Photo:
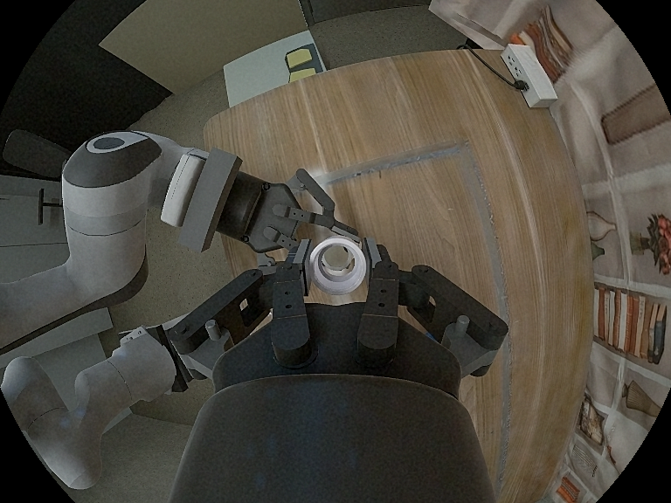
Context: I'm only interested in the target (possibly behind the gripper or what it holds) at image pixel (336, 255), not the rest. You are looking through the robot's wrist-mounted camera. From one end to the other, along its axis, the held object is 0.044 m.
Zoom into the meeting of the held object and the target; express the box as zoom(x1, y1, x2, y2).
zoom(280, 210, 380, 310)
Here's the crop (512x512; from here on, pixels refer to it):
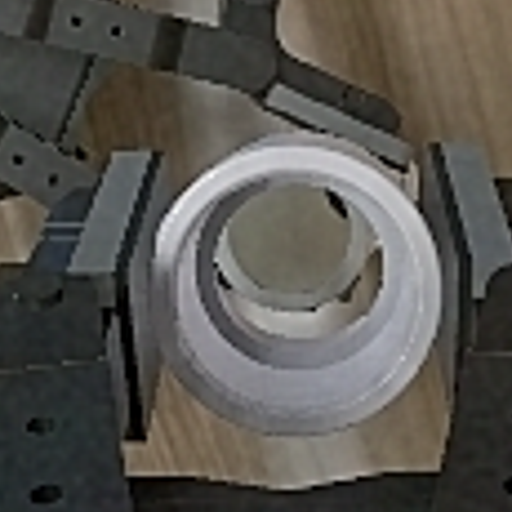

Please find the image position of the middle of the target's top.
(289, 232)

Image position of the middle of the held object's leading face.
(302, 246)

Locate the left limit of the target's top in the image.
(209, 231)

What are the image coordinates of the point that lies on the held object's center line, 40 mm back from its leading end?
(294, 289)

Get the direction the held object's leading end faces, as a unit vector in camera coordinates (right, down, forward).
[0.04, -0.10, 0.99]

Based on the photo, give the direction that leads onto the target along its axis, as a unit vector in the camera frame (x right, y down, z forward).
[0.13, -0.06, 0.99]

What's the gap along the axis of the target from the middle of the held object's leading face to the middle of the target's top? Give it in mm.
Hard to tell from nearly end-on: roughly 17 to 39 mm. A look from the side would settle it.

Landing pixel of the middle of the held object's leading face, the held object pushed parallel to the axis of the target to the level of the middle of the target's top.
(319, 234)

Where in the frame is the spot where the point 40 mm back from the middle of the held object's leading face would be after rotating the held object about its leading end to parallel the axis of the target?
(264, 275)

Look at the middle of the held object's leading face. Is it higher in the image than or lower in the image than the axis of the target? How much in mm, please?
Lower, 0.2 mm

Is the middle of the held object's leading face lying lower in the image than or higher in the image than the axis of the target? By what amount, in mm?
Lower, 0.2 mm

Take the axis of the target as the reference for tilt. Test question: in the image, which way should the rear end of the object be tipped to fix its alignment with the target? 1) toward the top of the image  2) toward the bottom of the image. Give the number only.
1

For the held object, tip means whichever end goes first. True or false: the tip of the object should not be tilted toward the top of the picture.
True

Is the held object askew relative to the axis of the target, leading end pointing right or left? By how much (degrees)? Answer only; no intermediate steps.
Left, 5 degrees
